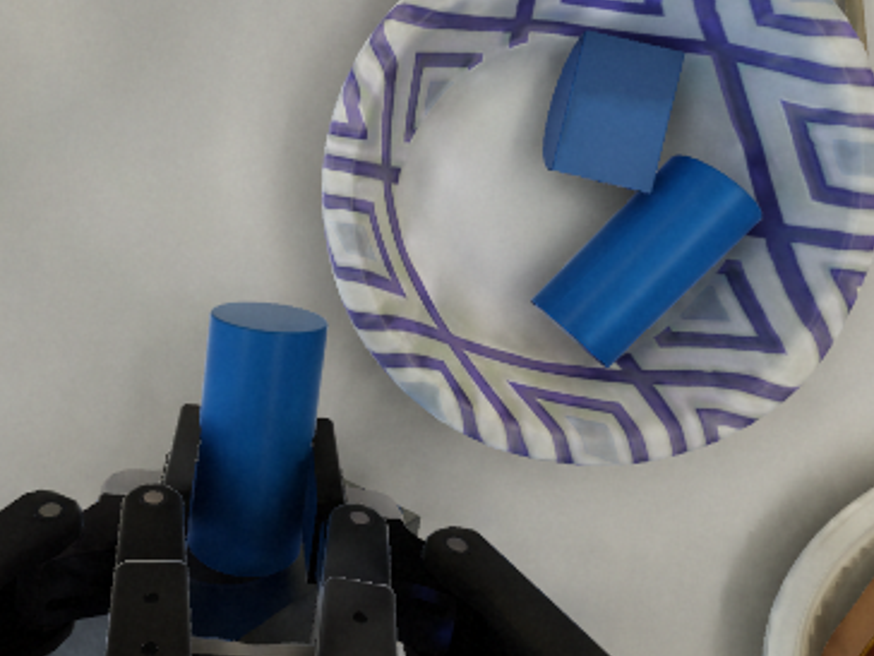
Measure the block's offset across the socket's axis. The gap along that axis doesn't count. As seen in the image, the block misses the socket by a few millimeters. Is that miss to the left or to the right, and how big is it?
To the right, 5.6 mm
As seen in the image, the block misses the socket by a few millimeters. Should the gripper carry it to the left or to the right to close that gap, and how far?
To the left, 5.6 mm
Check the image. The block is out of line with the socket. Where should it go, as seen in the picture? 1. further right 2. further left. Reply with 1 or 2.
2
